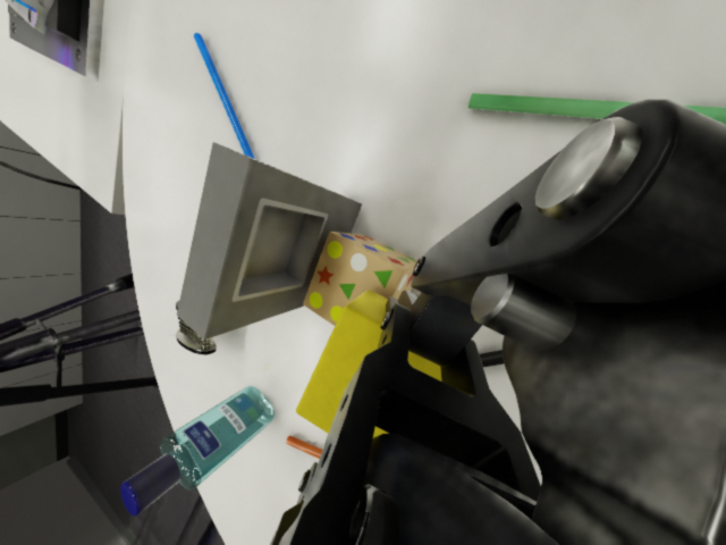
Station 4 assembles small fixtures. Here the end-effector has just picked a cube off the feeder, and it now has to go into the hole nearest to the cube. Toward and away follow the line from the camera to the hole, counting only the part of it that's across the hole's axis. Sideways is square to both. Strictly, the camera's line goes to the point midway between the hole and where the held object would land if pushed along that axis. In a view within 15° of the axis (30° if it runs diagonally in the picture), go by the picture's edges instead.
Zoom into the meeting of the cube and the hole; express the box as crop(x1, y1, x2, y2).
crop(50, 100, 450, 500)
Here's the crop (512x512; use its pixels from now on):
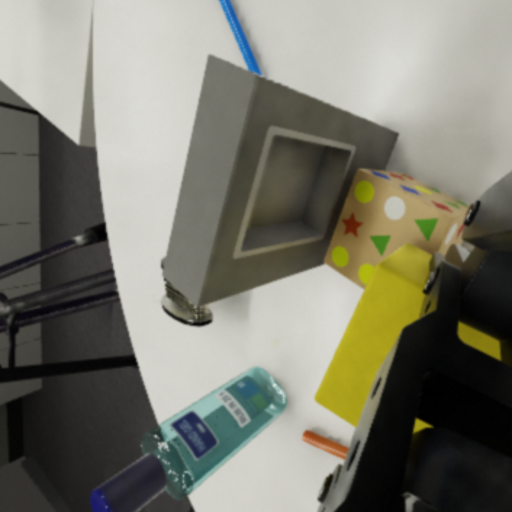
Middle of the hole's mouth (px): (302, 195)
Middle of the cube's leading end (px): (367, 306)
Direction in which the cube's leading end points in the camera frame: [-0.88, -0.44, 0.16]
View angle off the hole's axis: 53°
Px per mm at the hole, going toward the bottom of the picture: 2.2

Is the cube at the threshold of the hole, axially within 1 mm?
No
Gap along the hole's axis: 56.1 mm
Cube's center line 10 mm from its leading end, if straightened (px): (389, 321)
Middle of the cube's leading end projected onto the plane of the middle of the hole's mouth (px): (267, 237)

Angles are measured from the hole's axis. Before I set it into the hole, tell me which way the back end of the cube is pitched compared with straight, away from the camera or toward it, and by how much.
Away from the camera by 10°

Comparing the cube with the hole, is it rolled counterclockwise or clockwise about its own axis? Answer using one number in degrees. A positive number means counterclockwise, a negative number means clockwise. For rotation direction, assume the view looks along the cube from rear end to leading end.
-8

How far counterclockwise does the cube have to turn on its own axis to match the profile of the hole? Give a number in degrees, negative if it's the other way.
8

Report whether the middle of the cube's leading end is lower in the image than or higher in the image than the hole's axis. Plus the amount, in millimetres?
23.9 mm lower

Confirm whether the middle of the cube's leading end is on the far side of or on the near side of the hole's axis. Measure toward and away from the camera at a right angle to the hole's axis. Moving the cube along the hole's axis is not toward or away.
Near side

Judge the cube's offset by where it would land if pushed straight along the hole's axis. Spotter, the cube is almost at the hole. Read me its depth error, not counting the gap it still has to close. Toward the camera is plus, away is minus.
+2.4 mm

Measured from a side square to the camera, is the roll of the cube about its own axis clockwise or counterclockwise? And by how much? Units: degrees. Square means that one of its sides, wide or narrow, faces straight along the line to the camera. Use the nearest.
25° counterclockwise
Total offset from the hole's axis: 24.1 mm
